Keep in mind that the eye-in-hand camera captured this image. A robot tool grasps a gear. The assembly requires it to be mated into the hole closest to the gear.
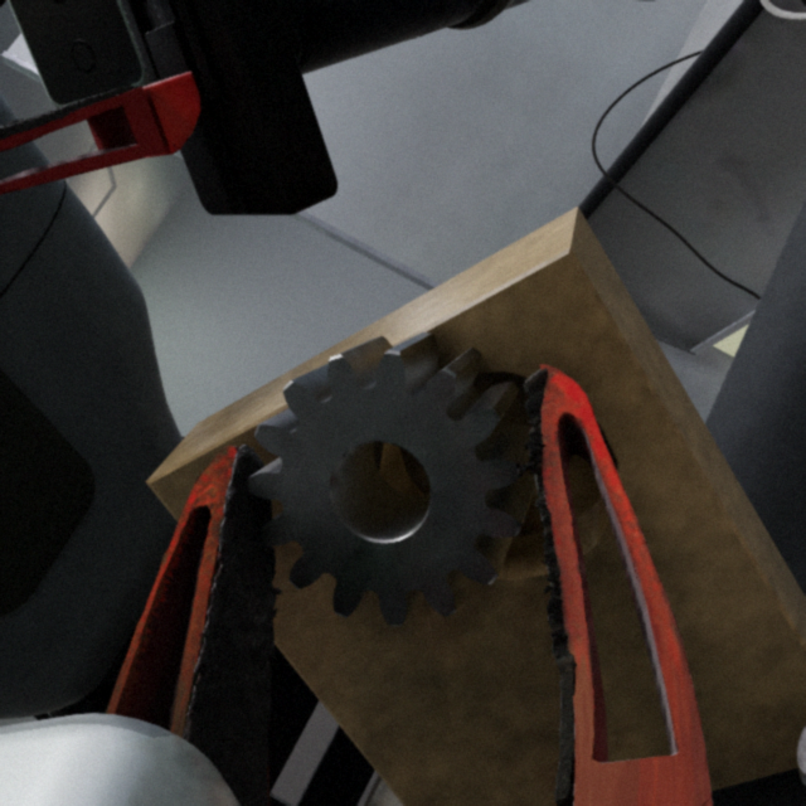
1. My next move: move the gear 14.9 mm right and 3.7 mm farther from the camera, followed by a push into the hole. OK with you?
No. Swing the gear's tail end 5° right and 15° farther from the camera, pivoting on its leading end. Then make that move, and guide it straight in.
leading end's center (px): (416, 453)
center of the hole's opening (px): (496, 481)
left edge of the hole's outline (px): (382, 444)
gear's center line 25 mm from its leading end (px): (380, 492)
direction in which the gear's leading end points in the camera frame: [0.23, -0.18, 0.96]
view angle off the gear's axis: 18°
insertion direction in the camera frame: [0.21, -0.43, 0.88]
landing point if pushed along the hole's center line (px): (422, 438)
